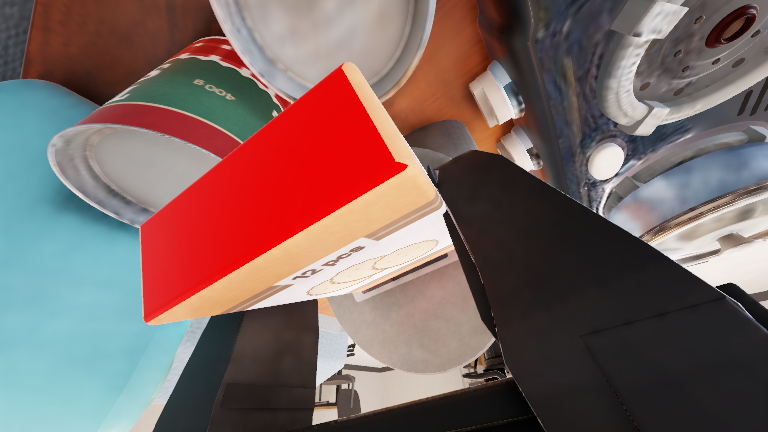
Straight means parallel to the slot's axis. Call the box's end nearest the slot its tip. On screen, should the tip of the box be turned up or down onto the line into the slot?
up

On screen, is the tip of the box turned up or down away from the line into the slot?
down

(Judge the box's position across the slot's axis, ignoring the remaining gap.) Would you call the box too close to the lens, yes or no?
Yes

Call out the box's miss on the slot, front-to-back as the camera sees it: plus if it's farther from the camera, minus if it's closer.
-11.2 mm

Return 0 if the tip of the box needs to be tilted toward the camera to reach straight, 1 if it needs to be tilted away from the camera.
0

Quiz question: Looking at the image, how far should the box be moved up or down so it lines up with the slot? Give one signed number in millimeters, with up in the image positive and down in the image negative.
-3.3 mm

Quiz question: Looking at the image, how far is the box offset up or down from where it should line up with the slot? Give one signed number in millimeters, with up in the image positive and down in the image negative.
+3.3 mm

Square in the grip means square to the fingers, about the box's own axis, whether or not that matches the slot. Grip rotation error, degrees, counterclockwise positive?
+2°
